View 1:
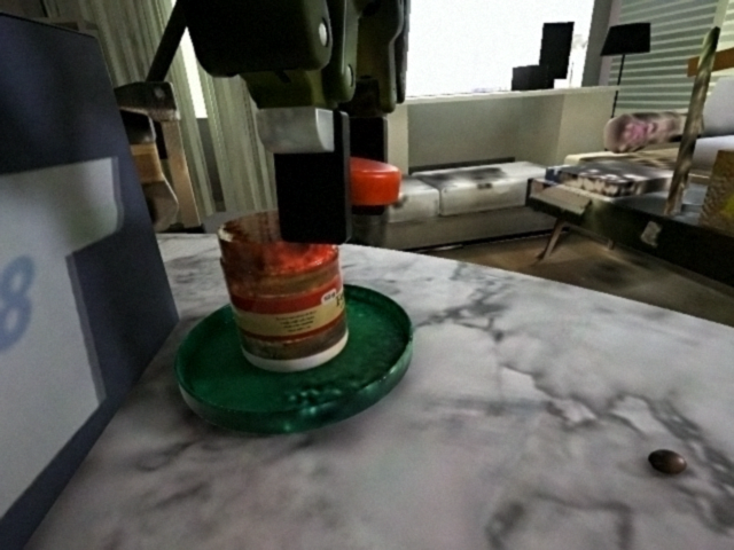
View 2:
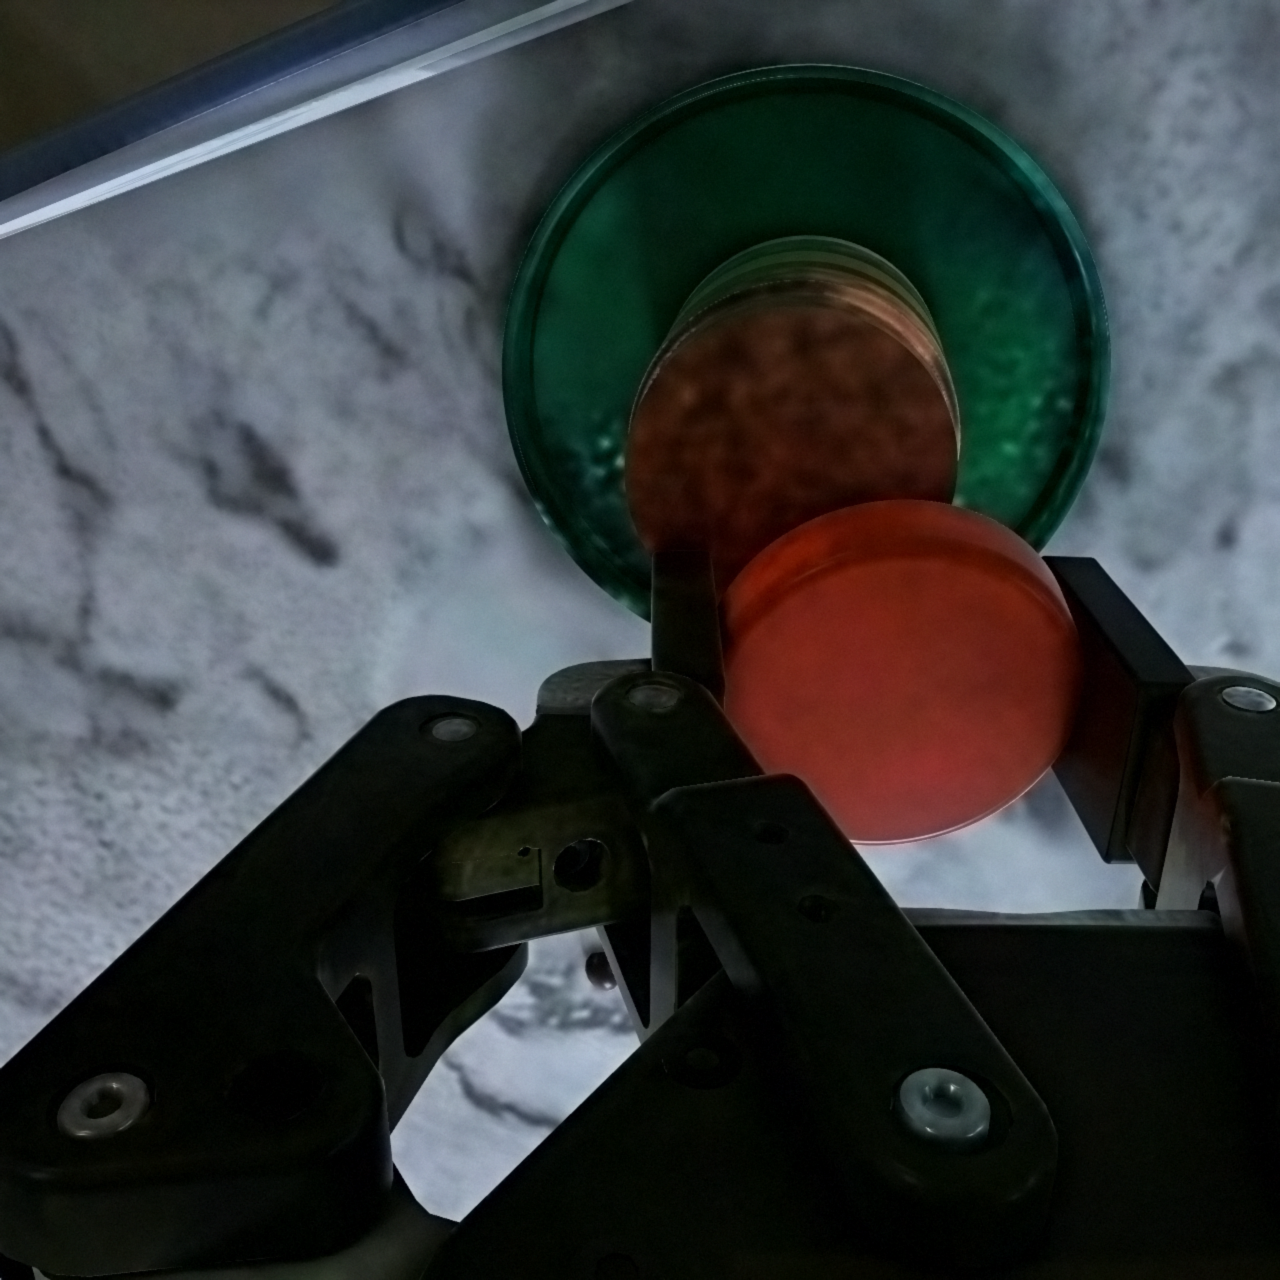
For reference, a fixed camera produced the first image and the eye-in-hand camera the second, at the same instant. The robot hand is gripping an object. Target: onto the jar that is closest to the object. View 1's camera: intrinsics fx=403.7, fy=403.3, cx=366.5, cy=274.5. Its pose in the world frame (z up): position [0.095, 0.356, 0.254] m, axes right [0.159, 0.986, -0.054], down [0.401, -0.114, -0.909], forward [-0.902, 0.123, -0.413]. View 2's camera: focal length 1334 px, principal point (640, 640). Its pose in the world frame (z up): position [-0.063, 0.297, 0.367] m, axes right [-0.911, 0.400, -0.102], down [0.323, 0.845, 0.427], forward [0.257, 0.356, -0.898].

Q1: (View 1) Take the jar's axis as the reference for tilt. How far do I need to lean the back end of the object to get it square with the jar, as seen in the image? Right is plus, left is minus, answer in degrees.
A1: -10°
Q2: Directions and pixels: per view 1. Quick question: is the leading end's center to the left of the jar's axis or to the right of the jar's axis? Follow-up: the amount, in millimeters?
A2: right, 22.9 mm
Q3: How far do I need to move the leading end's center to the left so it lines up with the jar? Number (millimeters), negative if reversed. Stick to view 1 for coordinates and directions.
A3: 22.9
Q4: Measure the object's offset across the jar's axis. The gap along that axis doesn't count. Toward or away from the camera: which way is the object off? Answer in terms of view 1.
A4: Away from the camera
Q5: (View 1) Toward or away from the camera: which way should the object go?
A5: Toward the camera
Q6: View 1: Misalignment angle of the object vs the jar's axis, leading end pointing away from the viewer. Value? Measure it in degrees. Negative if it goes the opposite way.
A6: -1
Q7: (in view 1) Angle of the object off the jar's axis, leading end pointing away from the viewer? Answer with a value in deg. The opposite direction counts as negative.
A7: -1
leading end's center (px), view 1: (337, 191)
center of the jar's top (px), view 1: (274, 224)
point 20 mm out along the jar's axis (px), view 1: (265, 165)
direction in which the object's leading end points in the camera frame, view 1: [-0.12, 0.92, 0.37]
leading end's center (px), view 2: (882, 659)
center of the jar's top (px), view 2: (788, 474)
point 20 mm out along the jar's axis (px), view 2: (787, 534)
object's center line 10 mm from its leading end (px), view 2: (895, 710)
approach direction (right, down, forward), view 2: [0.10, -0.43, 0.90]
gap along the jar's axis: 8.8 mm
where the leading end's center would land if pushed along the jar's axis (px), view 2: (878, 628)
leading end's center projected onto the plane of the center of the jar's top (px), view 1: (339, 215)
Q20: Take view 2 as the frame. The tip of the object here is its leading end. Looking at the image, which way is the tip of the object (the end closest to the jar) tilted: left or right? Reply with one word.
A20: left
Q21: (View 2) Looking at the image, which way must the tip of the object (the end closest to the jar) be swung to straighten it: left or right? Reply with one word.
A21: right
